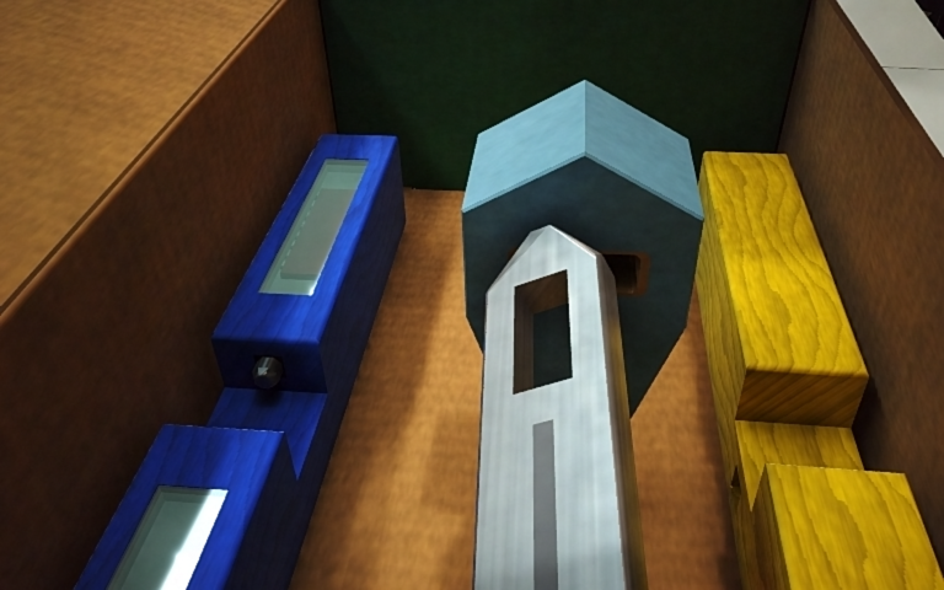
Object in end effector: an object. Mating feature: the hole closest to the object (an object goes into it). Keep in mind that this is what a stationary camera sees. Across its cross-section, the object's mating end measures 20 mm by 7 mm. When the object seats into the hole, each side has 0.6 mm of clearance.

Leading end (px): [548, 239]
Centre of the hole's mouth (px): [577, 272]
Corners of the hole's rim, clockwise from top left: [517, 250], [641, 255], [637, 293], [517, 288]
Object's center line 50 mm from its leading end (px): [555, 501]
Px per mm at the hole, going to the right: 5.8
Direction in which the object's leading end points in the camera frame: [0.04, -0.71, 0.70]
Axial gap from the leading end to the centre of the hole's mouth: 1.6 mm
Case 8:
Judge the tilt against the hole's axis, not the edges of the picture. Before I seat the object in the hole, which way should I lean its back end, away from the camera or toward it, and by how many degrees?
Toward the camera, by 8 degrees.
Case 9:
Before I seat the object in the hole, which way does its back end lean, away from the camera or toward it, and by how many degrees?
Away from the camera, by 8 degrees.
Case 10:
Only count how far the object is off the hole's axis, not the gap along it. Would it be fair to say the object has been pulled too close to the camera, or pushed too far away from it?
pulled
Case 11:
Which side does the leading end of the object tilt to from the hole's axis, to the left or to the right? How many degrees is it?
Left, 3 deg
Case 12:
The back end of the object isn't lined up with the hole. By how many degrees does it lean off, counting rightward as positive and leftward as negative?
+3°
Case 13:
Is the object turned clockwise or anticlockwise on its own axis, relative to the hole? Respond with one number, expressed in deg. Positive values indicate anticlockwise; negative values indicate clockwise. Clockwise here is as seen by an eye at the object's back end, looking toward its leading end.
26
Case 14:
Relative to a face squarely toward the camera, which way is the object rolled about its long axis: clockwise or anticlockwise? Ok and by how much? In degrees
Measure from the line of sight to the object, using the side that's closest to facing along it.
Anticlockwise, 23 deg
